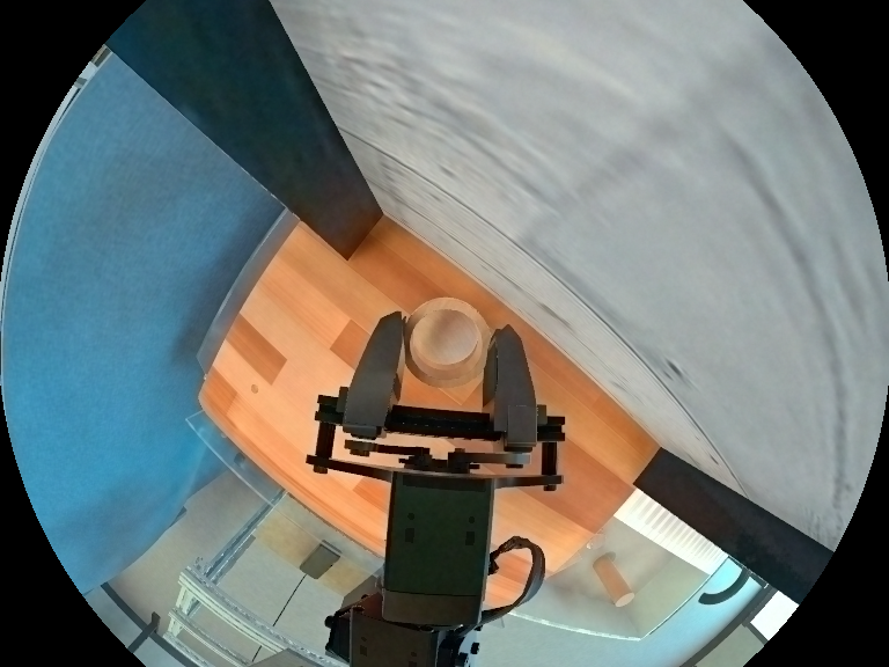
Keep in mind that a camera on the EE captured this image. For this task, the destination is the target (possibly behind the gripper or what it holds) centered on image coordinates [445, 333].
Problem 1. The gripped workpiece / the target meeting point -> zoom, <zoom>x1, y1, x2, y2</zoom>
<zoom>400, 280, 530, 410</zoom>
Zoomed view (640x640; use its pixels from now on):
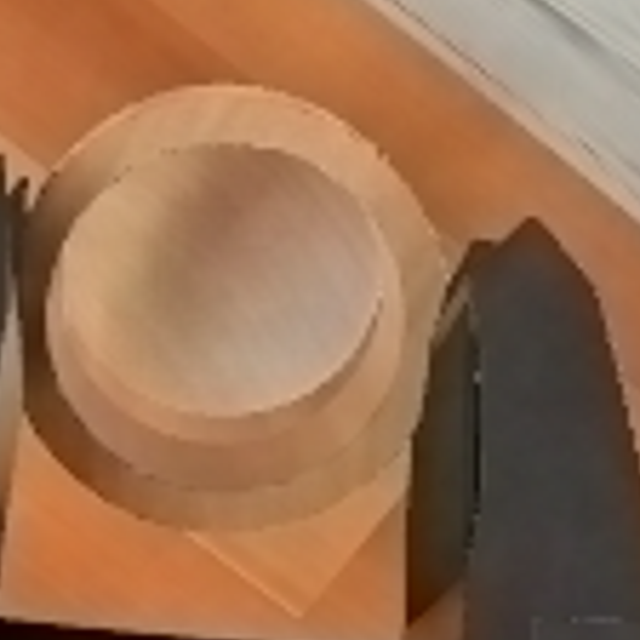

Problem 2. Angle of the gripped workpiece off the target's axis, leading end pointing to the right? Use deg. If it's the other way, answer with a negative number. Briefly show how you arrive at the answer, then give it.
Leading end at [222, 288]
10 mm back along its center line: [224, 309]
If it were straight, that would be at [223, 295]
The difference has a component of 1.4 px to the right
At about 10.69 px/mm, that's 1.4 / 10.69 = 0.1 mm
Its back end leans asin(0.1 / 10) = 1° that way, so its leading end points to the left
=> -1

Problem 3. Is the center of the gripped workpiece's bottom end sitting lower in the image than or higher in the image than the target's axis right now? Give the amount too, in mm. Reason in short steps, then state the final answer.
Leading end at [222, 288], target at [220, 264]
Gap along the axis ≈ 26.0 mm
Pushed straight on, it lands at [219, 275]
Its miss has a component of 10.9 px toward the bottom of the picture
Scale that way ≈ 8.53 px/mm
Offset = 10.9 / 8.53 = 1.3 mm
=> Lower, 1.3 mm

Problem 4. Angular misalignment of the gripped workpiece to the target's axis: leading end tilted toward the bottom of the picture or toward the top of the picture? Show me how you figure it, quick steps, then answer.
Leading end at [222, 288]
10 mm back along its center line: [224, 309]
If it were straight, that would be at [223, 295]
The difference has a component of 14.1 px toward the bottom of the picture
At about 10.67 px/mm, that's 14.1 / 10.67 = 1.3 mm
Its back end leans asin(1.3 / 10) = 7° that way, so its leading end points toward the top of the picture
=> Up

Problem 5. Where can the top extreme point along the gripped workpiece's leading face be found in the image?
[222, 84]

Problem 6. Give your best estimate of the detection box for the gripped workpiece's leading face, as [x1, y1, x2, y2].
[18, 84, 424, 483]
